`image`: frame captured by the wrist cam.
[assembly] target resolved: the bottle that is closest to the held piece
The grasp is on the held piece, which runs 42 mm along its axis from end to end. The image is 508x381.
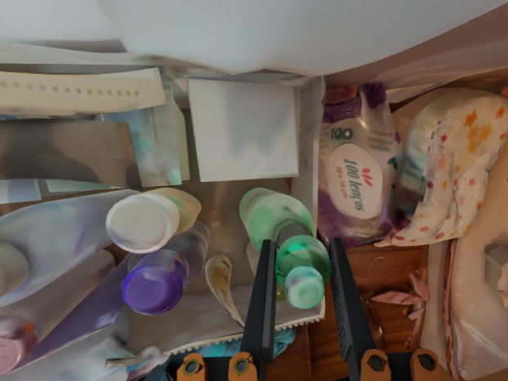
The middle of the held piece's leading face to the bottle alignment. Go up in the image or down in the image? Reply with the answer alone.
Up
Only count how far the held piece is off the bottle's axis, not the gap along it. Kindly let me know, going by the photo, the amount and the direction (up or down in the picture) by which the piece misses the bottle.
Down, 8.6 mm
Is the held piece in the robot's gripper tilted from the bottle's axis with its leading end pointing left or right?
Right
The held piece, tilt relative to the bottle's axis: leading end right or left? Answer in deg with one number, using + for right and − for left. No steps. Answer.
17
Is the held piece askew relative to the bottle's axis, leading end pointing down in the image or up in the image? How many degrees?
Up, 3°
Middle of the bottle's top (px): (295, 241)
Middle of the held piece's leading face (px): (302, 259)
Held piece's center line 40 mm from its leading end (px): (304, 291)
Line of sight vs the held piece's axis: 23°
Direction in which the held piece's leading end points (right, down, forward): [0.00, -0.29, 0.96]
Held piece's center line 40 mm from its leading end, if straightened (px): (327, 285)
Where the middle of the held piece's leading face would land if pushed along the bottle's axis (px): (296, 252)
